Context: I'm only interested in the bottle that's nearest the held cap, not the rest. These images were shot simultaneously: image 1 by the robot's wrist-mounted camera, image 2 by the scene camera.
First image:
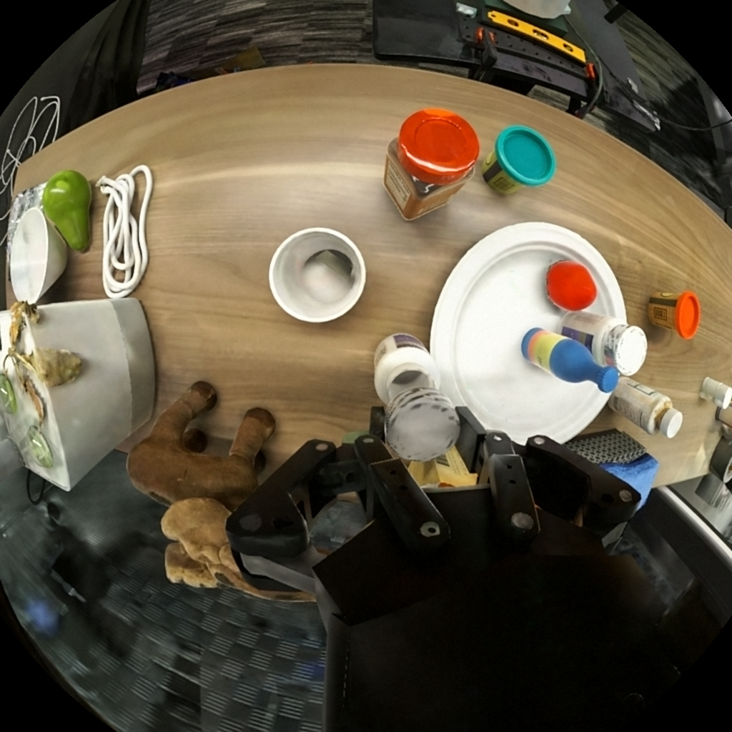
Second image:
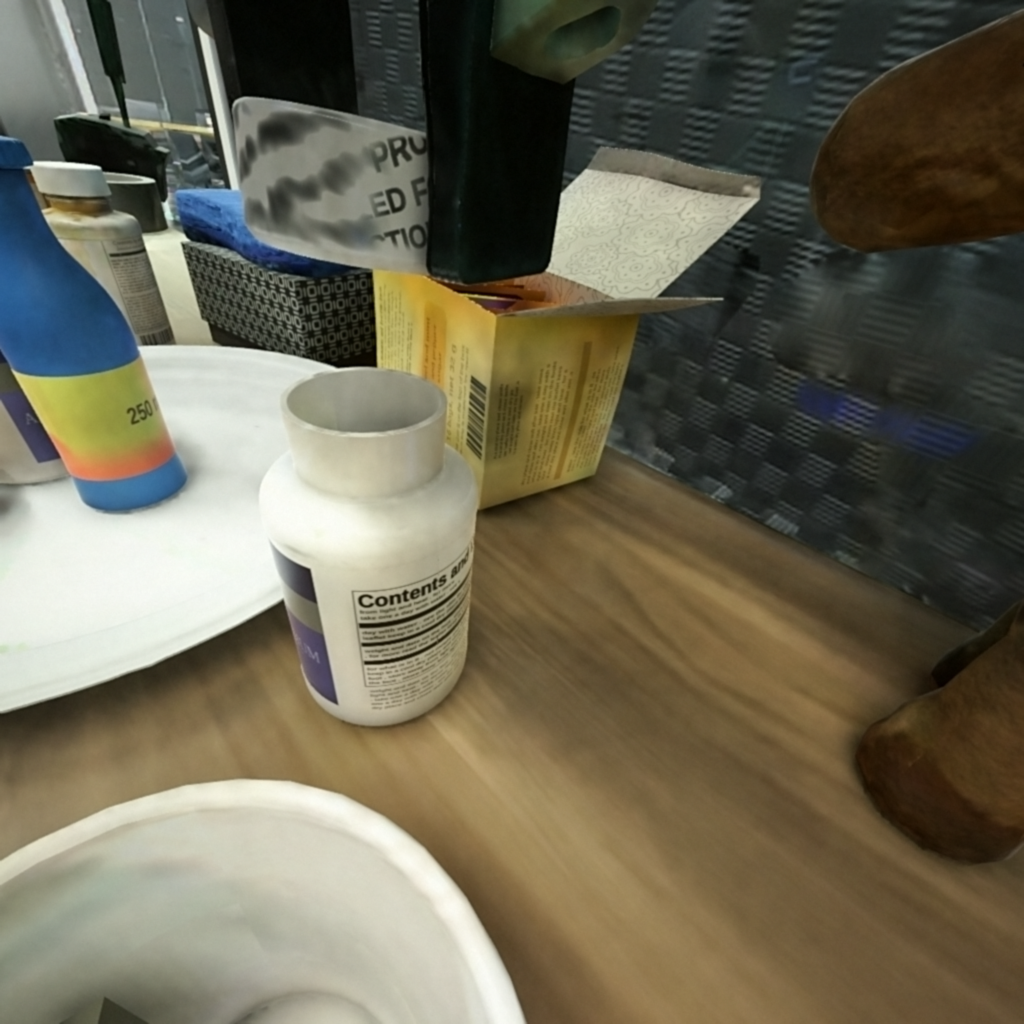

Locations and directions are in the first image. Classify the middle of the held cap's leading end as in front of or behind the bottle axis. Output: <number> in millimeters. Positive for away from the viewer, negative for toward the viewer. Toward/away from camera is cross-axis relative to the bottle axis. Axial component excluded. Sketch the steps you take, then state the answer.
The first image: leading end at (419, 416), bottle at (411, 392)
The second image: leading end at (373, 254), bottle at (366, 397)
Let g be the gap along the axis, d the offset away from the first image's camera, and s the offset to the right in the first image
s ≈ -0.1 mm
In the first image it looks 14.1 mm out along the axis: 0.37 g + 0.93 d = 14.1
In the second image it looks 23.8 mm out along the axis: 0.91 g + 0.34 d + 0.23 s = 23.8
Solving: g = 24.1 mm, d = 5.6 mm
=> 5.6
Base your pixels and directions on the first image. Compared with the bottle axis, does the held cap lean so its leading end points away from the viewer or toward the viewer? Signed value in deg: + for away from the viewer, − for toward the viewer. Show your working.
If it were straight, the held cap would be seen about 27° from end-on
It's seen about 32° from end-on
Its tail end leans 32 - 27 = 5° away from the viewer, so its leading end points toward the viewer
=> -5
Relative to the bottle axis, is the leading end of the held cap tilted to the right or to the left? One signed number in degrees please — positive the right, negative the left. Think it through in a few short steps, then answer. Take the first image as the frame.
Leading end at (419, 416)
10 mm back along its center line: (421, 425)
If it were straight, that would be at (421, 424)
The difference has a component of 0.7 px to the left
At about 1.9 px/mm, that's 0.7 / 1.9 = 0.4 mm
Its tail end leans asin(0.4 / 10) = 2° that way, so its leading end points to the right
=> 2
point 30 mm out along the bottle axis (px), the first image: (418, 412)
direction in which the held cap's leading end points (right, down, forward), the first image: [0.03, -0.37, 0.93]
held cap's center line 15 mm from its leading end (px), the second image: (374, 145)
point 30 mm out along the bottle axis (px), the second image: (351, 216)
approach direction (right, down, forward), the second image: [-0.11, 0.79, 0.60]
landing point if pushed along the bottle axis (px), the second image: (381, 387)
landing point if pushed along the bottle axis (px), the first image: (414, 399)
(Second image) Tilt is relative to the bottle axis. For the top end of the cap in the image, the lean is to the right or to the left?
right
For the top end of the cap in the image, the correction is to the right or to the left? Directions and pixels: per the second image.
left
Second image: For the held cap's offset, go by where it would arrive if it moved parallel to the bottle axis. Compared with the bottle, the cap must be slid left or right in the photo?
Left
